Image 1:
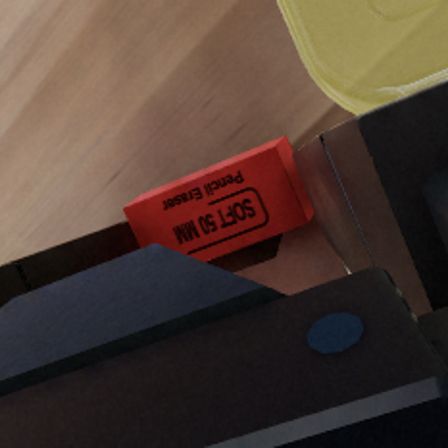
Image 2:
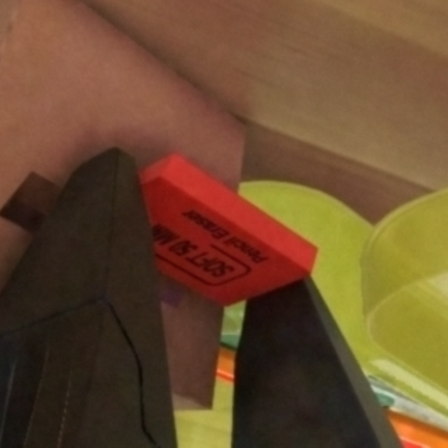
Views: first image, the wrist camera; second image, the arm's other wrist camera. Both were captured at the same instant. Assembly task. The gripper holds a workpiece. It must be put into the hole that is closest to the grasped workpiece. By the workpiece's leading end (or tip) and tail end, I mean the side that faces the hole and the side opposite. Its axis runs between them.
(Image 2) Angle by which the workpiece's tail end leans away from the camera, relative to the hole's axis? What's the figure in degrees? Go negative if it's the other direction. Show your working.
If it were straight, the workpiece would be seen about 47° from end-on
It's seen about 53° from end-on
Its tail end leans 53 - 47 = 6° further from the camera, so its leading end points nearer to the camera
Answer: 6

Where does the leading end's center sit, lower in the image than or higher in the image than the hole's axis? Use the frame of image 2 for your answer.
Lower

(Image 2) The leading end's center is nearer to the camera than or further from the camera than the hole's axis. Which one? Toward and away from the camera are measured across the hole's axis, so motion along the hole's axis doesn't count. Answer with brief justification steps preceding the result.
Image 2: leading end at [162, 254], hole at [108, 243]
Image 1: leading end at [236, 244], hole at [199, 272]
Let g be the gap along the axis, d the offset away from image 2's camera, and s the offset downward in image 2
s ≈ 4.0 mm
In image 2 it looks 9.3 mm out along the axis: 0.68 g + 0.73 d - 0.01 s = 9.3
In image 1 it looks 11.3 mm across the axis (right is positive): 0.97 d + 0.26 s = 11.3
Solving: g = 2.4 mm, d = 10.6 mm
Answer: Further

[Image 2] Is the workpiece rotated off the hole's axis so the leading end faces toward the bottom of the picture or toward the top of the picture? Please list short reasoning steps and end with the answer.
Leading end at [162, 254]
20 mm back along its center line: [246, 216]
If it were straight, that would be at [246, 237]
The difference has a component of 20.9 px toward the top of the picture
At about 6.05 px/mm, that's 20.9 / 6.05 = 3.5 mm
Its tail end leans asin(3.5 / 20) = 10° that way, so its leading end points toward the bottom of the picture
Answer: Down
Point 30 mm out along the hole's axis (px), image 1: [148, 172]
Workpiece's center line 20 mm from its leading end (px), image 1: [204, 172]
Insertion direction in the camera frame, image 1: [0.42, 0.87, 0.26]
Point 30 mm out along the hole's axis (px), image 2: [238, 213]
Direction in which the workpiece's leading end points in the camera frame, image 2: [-0.73, 0.47, 0.50]
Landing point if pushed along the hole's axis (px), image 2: [153, 256]
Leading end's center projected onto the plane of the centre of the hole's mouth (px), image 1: [240, 252]
